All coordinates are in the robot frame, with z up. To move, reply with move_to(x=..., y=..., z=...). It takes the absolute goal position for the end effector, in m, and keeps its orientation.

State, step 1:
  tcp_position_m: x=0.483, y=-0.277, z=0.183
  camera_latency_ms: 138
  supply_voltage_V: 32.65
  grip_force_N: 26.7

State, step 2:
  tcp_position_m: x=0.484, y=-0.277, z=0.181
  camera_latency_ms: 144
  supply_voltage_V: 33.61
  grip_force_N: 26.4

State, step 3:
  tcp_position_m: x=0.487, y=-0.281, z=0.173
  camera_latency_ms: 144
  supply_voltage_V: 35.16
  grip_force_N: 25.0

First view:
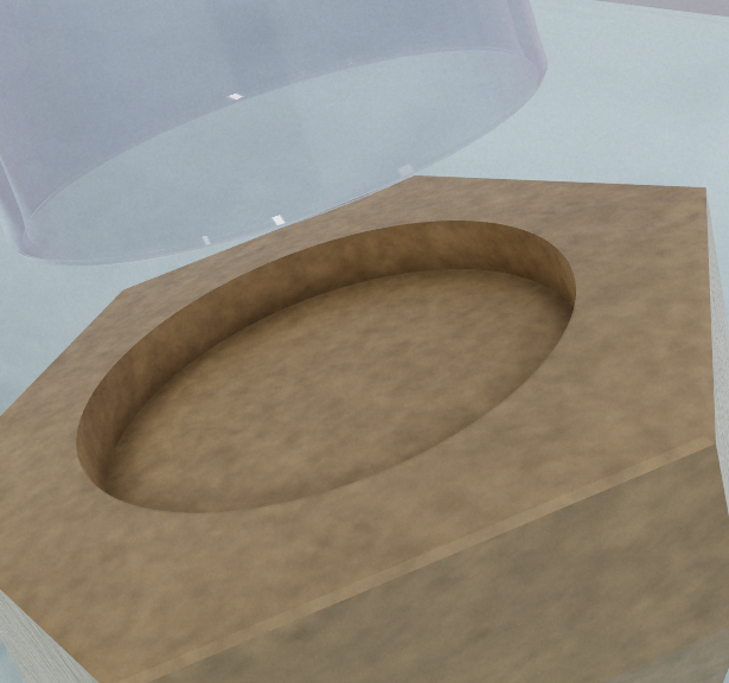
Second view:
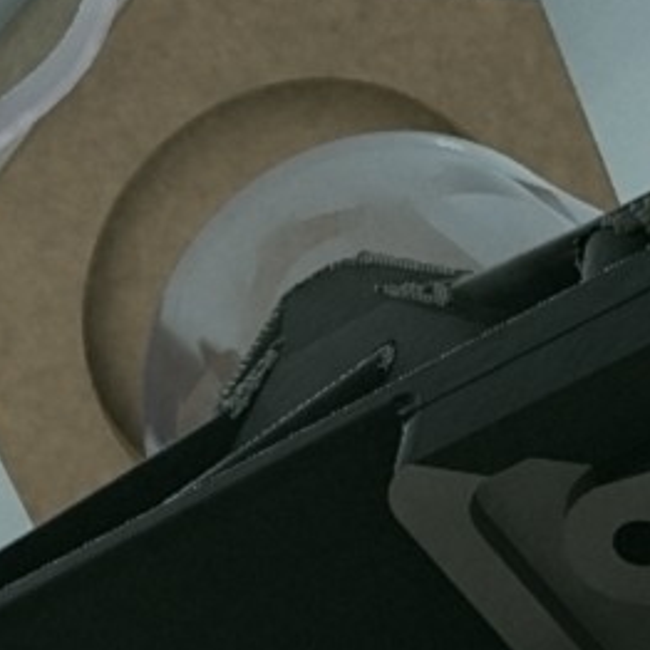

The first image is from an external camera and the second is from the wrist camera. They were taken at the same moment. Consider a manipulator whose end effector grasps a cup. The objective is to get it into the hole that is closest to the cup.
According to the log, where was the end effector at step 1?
x=0.483, y=-0.277, z=0.183
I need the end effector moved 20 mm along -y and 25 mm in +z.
move_to(x=0.487, y=-0.301, z=0.198)
